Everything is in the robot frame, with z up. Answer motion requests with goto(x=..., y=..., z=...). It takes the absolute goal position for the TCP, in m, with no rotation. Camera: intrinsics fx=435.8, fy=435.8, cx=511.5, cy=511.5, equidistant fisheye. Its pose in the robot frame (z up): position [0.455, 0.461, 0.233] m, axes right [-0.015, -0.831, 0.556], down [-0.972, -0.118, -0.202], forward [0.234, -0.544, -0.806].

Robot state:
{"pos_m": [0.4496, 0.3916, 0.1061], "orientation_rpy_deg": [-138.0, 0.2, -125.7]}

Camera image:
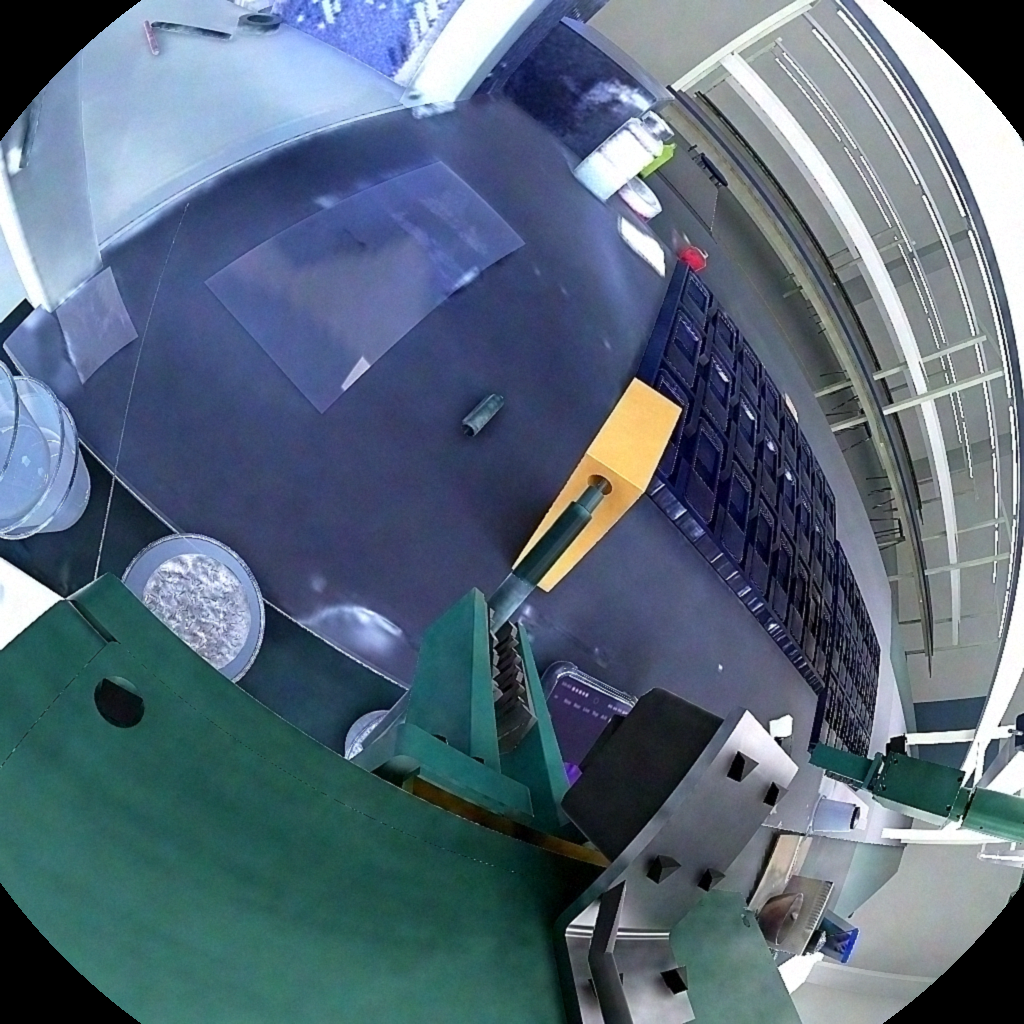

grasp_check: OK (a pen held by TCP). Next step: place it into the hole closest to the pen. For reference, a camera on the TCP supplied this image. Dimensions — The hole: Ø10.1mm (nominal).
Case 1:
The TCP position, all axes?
[0.4496, 0.3916, 0.1061]
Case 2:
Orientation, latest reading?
[-138.0, 0.2, -125.7]
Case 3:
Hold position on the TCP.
goto(x=0.4496, y=0.3916, z=0.1061)
